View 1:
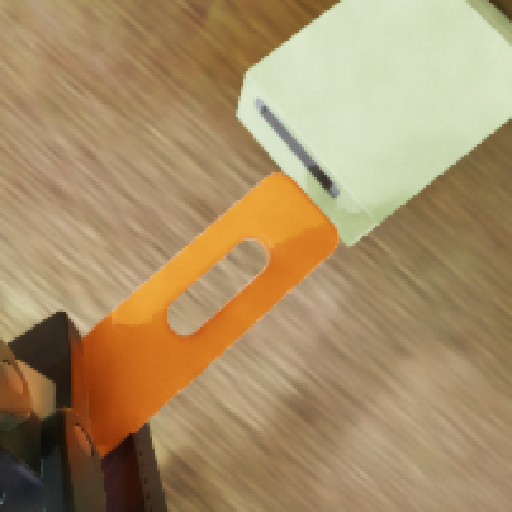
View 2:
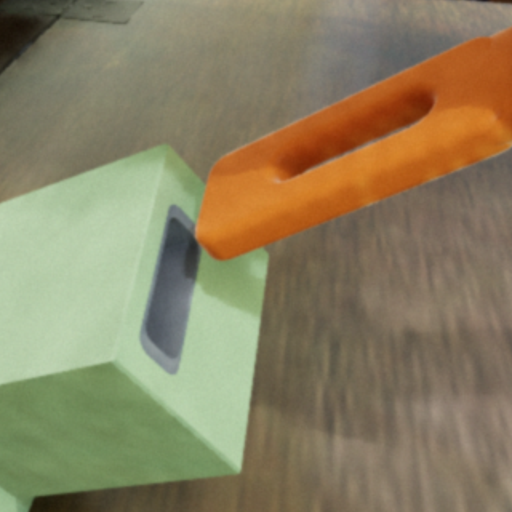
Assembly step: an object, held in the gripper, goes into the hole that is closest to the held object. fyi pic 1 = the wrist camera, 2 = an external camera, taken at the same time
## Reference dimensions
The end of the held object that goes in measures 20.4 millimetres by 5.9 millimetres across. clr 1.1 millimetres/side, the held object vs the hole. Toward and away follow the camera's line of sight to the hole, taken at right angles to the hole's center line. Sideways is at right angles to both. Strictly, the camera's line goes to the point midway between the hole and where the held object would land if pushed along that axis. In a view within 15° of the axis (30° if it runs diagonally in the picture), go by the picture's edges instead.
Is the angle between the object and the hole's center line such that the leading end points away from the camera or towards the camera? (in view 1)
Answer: away

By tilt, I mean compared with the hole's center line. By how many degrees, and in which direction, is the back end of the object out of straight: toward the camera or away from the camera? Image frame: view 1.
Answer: 5°, toward the camera

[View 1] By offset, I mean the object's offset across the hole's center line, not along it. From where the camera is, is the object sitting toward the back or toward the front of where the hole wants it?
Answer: front

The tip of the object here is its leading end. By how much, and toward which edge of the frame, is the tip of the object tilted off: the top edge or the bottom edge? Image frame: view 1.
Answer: 4° toward the top edge

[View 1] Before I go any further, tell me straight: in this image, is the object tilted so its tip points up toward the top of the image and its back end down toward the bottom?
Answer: Yes

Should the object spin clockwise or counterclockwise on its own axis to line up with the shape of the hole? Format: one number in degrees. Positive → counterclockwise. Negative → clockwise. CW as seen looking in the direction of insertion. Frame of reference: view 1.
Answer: 6

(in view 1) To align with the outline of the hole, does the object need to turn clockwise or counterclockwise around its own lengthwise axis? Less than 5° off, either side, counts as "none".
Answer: counterclockwise
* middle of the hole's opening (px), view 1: [295, 147]
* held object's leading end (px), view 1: [311, 202]
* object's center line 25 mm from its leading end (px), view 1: [225, 280]
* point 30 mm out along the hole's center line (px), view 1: [187, 230]
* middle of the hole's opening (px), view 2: [173, 285]
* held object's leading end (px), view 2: [209, 213]
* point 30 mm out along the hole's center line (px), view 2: [350, 239]
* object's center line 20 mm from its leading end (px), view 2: [316, 165]
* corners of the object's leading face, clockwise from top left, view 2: [207, 163], [228, 186], [211, 267], [187, 242]
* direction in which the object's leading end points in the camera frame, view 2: [-0.73, 0.42, 0.53]
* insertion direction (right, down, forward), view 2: [-0.77, 0.33, 0.55]
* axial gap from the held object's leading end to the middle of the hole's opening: 5.6 mm
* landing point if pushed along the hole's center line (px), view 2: [180, 221]
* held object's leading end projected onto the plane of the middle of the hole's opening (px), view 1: [331, 186]
